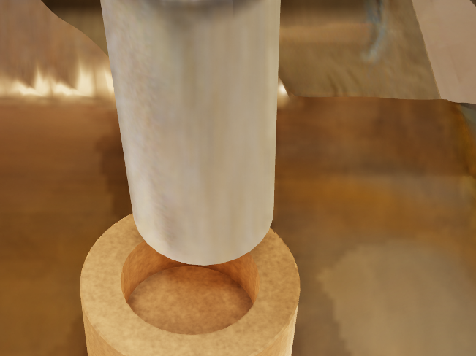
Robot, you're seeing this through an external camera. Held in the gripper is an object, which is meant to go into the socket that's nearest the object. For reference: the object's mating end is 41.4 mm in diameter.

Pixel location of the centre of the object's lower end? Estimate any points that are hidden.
(203, 208)
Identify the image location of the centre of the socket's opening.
(190, 278)
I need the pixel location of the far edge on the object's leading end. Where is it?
(203, 154)
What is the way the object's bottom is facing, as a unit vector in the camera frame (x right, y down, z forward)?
[0.00, 0.61, 0.79]
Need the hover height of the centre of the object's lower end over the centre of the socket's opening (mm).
25
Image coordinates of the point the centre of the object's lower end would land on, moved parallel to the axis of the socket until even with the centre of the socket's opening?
(202, 263)
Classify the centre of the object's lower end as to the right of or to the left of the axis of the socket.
Right
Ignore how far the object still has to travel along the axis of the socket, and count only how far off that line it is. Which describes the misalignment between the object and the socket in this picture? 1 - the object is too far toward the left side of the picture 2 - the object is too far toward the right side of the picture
2
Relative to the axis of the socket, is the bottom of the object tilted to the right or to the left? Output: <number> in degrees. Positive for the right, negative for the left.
1
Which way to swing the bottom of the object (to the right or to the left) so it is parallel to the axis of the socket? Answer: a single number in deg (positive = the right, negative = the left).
-1
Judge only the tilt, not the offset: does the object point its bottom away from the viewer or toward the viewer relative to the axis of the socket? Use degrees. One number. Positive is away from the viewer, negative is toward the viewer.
6
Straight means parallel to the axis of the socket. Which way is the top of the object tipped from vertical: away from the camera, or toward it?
toward
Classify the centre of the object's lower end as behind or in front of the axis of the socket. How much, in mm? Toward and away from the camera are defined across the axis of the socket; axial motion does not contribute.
6 mm behind
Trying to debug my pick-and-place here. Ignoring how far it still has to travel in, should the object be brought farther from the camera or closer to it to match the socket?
Closer
